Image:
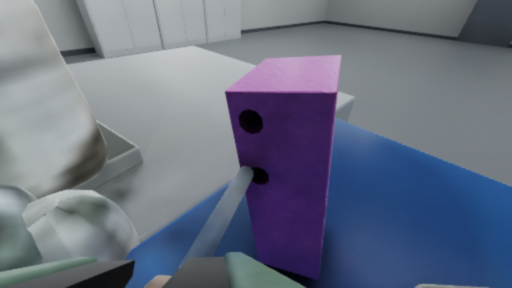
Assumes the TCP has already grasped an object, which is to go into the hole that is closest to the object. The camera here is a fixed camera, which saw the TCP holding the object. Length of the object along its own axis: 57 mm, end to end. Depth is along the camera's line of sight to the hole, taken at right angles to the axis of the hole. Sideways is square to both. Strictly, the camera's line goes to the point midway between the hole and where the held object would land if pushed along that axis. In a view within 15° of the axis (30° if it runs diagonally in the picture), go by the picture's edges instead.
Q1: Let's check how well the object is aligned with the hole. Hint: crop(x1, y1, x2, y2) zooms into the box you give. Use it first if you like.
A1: crop(200, 120, 300, 220)
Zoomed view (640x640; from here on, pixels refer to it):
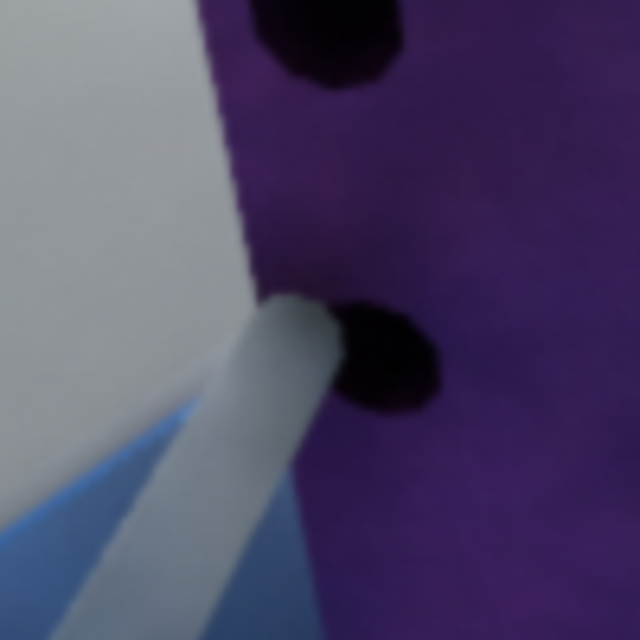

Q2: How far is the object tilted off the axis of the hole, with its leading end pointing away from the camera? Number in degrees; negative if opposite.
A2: -1

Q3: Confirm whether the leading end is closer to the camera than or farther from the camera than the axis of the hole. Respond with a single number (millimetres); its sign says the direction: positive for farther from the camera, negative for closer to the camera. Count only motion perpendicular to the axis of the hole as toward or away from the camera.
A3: -1.0

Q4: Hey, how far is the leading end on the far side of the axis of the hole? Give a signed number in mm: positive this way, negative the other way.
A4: -1.0

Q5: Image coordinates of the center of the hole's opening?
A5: [374, 359]

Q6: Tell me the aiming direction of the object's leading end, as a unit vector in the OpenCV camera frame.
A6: [0.33, -0.57, 0.76]

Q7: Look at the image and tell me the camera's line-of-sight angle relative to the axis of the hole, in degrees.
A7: 47°

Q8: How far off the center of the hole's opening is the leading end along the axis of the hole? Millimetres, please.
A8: 1.2 mm

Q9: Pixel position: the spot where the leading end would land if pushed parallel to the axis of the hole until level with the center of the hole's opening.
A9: [310, 311]

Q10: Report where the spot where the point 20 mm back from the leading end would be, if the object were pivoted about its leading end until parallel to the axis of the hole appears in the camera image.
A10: [147, 595]
